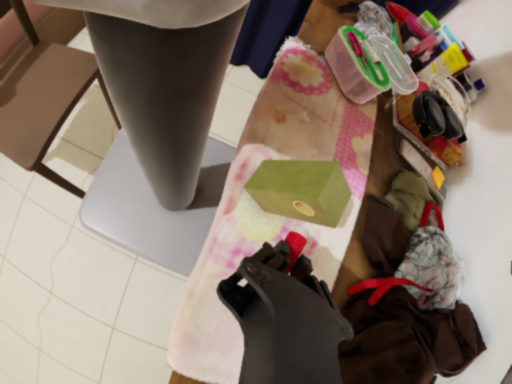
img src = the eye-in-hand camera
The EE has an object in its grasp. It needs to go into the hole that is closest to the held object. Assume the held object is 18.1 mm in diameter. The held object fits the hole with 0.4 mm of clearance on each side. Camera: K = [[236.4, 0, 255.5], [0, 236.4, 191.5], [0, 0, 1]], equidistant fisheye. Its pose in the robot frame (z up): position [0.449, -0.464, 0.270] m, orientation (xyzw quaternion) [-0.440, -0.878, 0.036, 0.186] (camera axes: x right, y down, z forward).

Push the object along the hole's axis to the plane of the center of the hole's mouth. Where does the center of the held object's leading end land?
(312,211)
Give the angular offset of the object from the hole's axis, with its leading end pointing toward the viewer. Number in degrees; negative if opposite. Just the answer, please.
0
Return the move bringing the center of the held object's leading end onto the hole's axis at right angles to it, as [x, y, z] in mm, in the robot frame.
[0.0, -6.3, -7.7]
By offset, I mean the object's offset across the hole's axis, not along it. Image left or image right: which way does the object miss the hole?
Image right
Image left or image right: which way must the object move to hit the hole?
Image left
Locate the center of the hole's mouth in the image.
(303,208)
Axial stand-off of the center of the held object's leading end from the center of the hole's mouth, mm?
20 mm
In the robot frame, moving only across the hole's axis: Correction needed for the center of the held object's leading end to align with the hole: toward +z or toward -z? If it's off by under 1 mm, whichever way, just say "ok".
-z
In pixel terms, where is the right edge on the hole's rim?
(312,213)
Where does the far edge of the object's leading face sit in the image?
(300,232)
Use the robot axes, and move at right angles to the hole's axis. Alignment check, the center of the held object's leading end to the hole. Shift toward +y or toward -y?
-y
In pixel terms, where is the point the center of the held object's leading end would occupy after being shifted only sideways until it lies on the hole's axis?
(292,226)
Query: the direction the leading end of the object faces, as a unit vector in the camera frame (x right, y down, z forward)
[0.53, -0.76, 0.36]
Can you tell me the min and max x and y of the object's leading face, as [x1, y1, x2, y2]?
[294, 225, 309, 234]
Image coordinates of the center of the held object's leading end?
(302,229)
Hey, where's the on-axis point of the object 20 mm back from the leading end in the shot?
(290,249)
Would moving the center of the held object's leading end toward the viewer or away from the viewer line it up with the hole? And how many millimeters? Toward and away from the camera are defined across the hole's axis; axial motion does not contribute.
Can't tell exactly from this view: somewhere between 2 mm toward and 8 mm away. A closer look or another angle would help.
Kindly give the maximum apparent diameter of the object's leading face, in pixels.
16 px
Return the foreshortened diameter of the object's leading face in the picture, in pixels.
6 px
